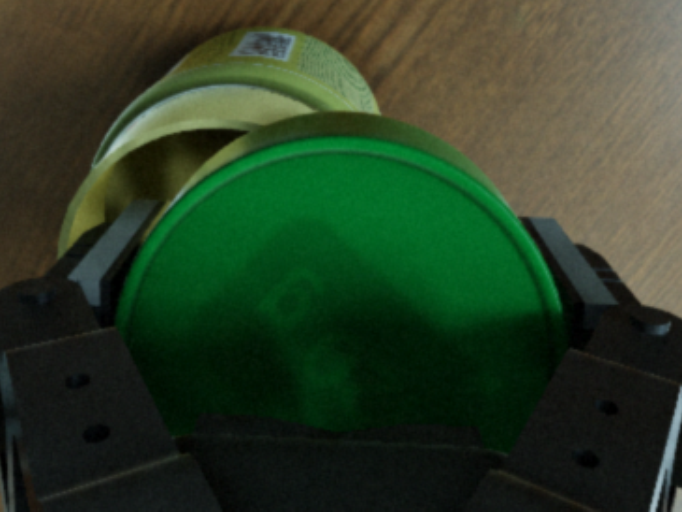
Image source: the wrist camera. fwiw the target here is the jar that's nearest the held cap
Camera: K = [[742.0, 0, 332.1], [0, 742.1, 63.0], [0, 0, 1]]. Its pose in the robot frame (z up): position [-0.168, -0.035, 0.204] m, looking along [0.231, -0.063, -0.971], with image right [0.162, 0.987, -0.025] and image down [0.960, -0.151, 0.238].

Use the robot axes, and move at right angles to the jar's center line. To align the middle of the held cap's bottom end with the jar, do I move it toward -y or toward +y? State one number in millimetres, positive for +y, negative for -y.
-21

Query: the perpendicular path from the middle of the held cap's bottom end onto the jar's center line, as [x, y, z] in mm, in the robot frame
[-4.5, -21.5, 0.0]

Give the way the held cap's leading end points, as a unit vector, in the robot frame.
[0.18, -0.04, -0.98]

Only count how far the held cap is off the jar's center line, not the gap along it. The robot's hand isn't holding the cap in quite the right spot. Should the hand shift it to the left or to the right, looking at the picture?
It should shift it to the left.

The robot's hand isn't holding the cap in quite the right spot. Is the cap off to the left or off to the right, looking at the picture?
It's off to the right.

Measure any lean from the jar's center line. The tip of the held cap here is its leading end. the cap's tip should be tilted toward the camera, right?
yes

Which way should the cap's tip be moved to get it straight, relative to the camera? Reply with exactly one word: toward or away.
toward

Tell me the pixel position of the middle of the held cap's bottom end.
x=339, y=304

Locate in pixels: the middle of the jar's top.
x=221, y=276

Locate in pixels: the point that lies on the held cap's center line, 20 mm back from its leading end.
x=338, y=356

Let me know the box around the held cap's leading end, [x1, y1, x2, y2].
[146, 112, 534, 492]

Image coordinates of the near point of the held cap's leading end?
x=375, y=113

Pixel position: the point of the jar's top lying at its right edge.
x=386, y=305

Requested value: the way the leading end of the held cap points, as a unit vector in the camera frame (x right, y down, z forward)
[0.02, -0.06, 1.00]

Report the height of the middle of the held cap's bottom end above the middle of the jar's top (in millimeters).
7 mm

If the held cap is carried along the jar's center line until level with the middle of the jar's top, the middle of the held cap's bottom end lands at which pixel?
x=340, y=282
